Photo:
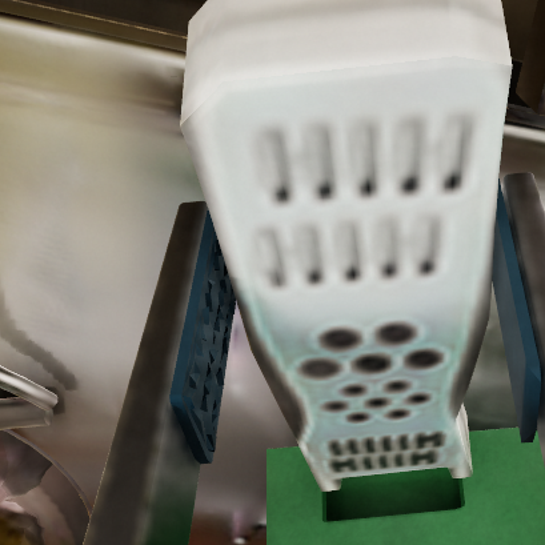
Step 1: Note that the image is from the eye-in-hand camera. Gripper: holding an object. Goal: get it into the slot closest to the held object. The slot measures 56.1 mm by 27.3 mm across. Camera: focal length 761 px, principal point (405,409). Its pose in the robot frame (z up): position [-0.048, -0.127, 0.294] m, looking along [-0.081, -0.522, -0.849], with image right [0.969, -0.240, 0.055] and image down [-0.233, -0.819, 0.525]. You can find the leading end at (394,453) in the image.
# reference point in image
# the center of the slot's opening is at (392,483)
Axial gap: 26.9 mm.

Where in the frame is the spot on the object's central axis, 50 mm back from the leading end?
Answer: (388,390)
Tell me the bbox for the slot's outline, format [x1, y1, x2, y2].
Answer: [319, 446, 467, 522]
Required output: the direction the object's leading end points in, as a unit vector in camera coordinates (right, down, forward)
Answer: [0.03, 0.44, 0.90]
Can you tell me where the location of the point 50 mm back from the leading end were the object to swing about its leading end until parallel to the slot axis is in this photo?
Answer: (390,382)
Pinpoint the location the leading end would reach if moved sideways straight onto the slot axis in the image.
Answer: (389,453)
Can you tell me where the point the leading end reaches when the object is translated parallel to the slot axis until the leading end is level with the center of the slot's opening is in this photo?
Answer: (396,483)
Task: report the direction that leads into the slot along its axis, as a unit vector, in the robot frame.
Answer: [-0.17, -0.86, -0.48]
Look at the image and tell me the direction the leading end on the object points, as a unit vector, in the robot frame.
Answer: [-0.15, -0.83, -0.53]
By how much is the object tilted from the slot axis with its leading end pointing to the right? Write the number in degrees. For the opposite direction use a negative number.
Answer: 1.0
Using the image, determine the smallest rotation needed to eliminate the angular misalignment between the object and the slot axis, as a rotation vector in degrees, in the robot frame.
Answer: [-3, 1, -1]
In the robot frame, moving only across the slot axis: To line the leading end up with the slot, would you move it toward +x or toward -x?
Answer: -x
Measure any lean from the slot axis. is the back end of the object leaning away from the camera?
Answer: no
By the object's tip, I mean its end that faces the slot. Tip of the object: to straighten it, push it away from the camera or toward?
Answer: Toward
